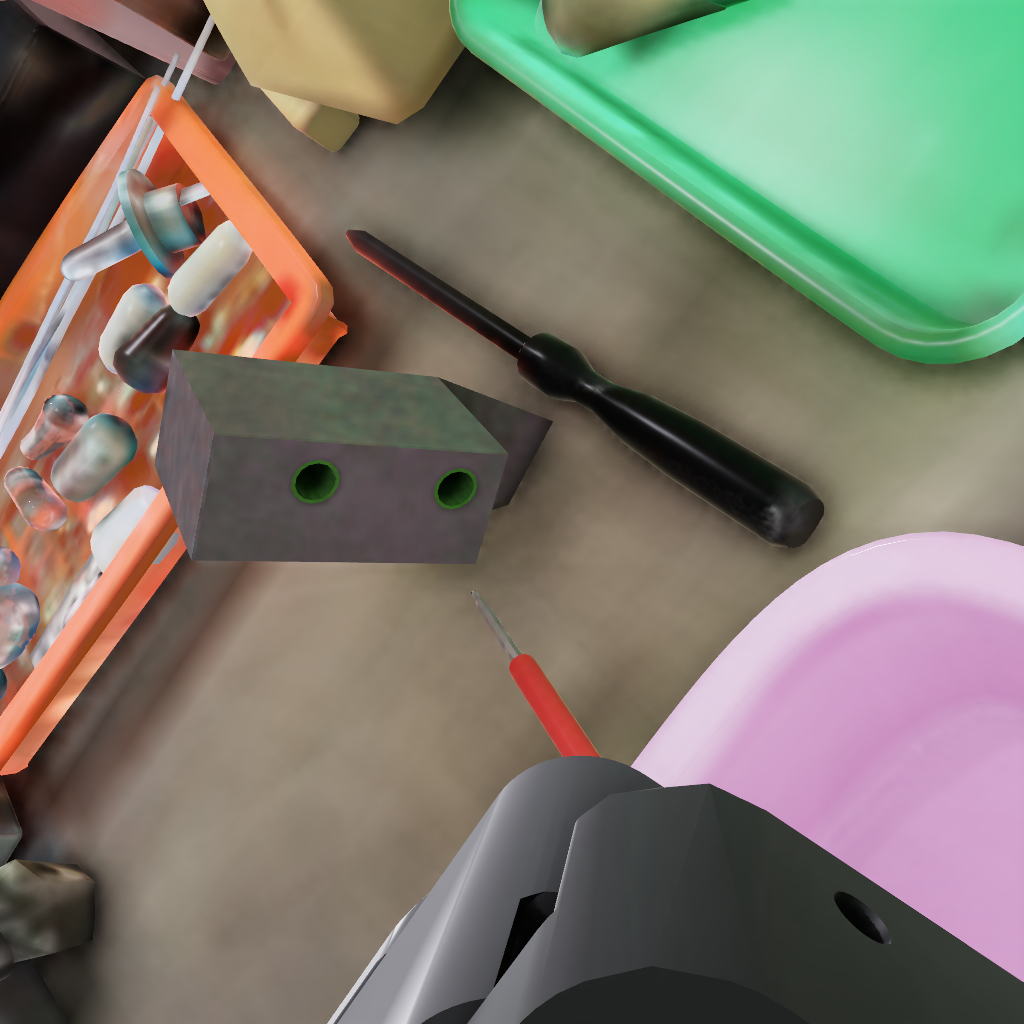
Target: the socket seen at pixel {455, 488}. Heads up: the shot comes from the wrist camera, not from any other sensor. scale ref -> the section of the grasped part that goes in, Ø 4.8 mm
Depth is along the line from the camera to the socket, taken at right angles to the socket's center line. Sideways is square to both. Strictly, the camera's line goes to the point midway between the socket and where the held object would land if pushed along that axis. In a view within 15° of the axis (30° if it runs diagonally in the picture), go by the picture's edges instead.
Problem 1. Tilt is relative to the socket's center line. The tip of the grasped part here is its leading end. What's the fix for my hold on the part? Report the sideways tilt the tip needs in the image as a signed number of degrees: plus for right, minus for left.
-1.7°
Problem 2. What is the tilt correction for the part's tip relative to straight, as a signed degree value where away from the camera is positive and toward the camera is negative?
-1.6°
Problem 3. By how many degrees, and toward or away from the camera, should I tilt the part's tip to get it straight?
1.6 degrees, toward the camera.
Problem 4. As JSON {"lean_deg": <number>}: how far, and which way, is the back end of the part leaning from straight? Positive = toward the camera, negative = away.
{"lean_deg": 1.6}
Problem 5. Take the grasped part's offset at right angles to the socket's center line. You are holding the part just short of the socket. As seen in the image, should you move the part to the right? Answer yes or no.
Yes
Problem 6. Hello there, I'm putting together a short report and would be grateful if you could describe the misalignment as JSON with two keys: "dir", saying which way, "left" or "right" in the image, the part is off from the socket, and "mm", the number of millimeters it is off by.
{"dir": "left", "mm": 8.9}
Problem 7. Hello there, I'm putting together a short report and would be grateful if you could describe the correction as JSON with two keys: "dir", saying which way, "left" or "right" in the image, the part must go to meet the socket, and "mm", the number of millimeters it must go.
{"dir": "right", "mm": 8.9}
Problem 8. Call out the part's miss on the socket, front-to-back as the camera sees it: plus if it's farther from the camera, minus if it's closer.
+8.3 mm
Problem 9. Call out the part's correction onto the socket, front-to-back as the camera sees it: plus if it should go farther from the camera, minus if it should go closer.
-8.3 mm
